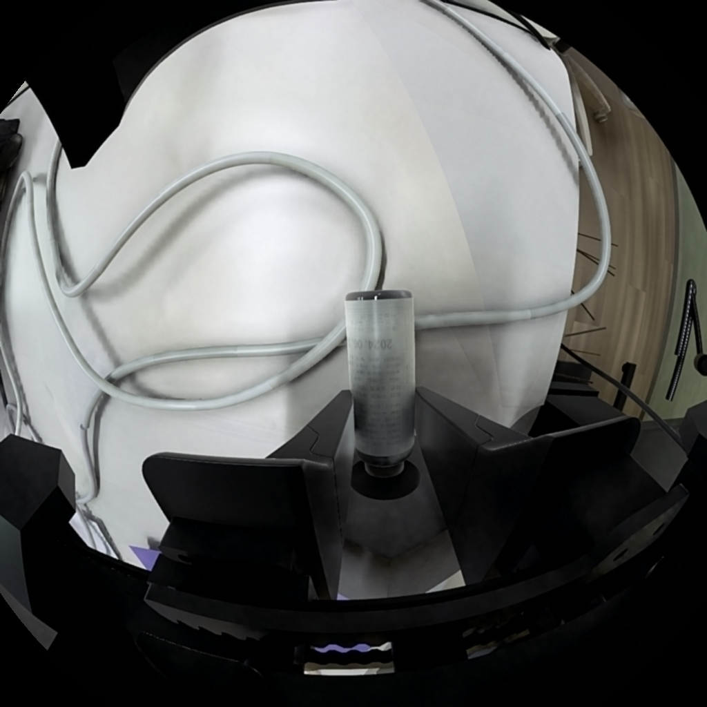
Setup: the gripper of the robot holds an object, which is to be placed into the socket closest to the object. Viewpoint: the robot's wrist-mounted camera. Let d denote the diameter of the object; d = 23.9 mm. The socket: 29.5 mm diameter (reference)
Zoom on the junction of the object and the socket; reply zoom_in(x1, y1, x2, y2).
zoom_in(190, 200, 490, 500)
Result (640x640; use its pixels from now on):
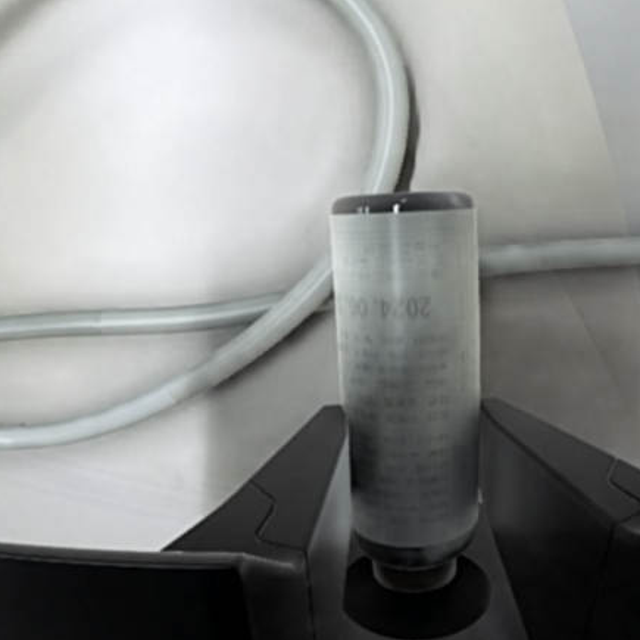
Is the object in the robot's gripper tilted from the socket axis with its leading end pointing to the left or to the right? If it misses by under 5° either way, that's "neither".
neither
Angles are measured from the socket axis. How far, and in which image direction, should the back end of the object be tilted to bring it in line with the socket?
2° to the right
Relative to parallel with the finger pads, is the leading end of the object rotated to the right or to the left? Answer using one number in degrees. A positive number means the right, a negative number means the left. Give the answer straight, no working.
1
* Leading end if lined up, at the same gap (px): (414, 579)
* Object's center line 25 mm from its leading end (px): (412, 452)
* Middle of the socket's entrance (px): (414, 588)
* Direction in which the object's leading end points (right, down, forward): [0.06, 0.98, 0.20]
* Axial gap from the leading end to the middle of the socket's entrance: 2.2 mm
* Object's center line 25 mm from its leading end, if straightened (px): (417, 455)
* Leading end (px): (414, 569)
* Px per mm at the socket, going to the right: 5.2
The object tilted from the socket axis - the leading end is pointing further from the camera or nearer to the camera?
Nearer
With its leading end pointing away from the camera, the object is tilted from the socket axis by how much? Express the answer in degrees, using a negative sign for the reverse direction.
-3
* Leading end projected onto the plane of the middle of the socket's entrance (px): (414, 577)
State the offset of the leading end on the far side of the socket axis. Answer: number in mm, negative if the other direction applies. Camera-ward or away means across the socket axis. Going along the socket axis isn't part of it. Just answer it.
3.3
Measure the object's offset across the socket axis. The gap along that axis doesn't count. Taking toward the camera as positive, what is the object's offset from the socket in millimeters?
-3.3 mm
